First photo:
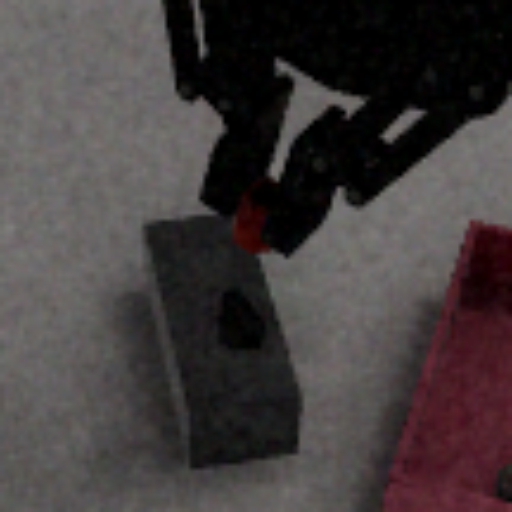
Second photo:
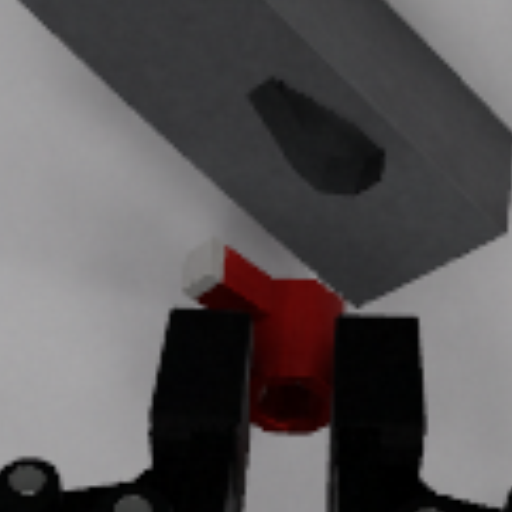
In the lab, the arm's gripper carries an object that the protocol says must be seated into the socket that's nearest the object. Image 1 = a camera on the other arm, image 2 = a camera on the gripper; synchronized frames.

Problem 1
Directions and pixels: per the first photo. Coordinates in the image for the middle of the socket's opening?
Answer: [238, 319]

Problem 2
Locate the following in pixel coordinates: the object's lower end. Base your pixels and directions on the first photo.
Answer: [251, 220]

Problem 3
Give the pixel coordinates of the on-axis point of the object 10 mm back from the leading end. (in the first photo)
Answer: [258, 192]

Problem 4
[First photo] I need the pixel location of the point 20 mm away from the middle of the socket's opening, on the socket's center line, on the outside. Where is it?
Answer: [240, 264]

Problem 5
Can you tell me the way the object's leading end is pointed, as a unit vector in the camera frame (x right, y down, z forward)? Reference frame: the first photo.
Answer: [-0.13, 0.44, 0.89]

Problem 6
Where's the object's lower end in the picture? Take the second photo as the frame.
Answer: [265, 290]

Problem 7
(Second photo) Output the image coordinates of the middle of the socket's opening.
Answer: [314, 138]

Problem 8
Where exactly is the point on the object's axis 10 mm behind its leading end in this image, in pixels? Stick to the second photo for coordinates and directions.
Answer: [260, 356]

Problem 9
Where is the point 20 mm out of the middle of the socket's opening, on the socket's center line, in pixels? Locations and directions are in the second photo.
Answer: [282, 233]

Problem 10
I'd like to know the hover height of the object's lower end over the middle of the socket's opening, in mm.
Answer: 33.2 mm

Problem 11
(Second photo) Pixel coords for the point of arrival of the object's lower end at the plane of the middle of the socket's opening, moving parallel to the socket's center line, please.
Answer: [322, 122]

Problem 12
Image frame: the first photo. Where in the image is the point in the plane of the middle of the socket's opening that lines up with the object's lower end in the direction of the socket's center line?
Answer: [248, 313]

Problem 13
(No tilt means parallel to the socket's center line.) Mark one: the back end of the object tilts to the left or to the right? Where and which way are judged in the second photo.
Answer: right

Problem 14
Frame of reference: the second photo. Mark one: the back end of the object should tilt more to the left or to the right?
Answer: left

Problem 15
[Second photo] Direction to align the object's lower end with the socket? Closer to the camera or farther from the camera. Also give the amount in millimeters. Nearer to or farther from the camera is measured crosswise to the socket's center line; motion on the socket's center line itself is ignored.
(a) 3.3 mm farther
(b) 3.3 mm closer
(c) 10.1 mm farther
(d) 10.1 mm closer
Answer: a

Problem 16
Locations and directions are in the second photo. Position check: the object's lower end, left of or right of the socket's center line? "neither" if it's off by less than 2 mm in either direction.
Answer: neither
